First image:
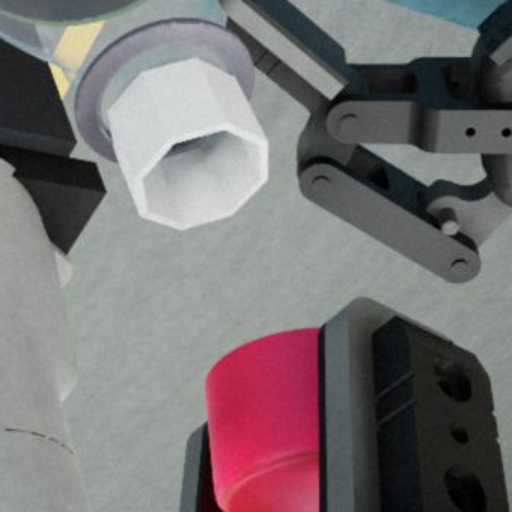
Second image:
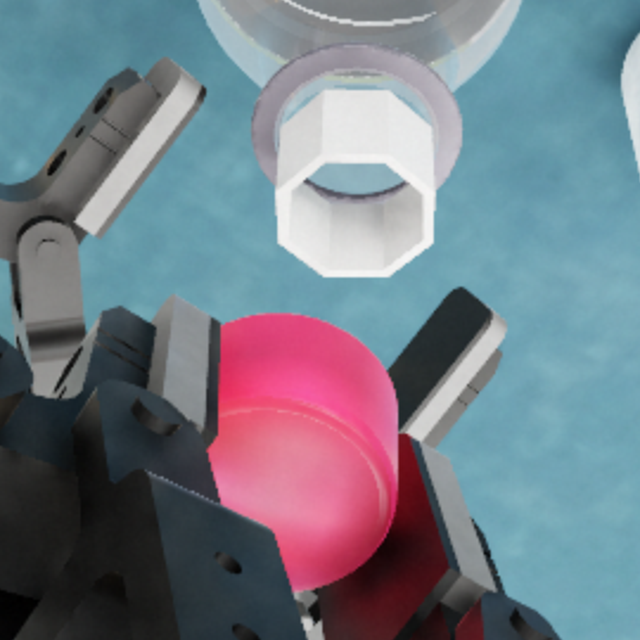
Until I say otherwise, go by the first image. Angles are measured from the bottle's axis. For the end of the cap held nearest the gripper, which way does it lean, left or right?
left
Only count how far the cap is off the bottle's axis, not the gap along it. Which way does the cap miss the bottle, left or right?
right
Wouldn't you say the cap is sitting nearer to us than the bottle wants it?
No
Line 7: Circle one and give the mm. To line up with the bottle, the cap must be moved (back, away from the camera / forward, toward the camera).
Forward, toward the camera, 10 mm
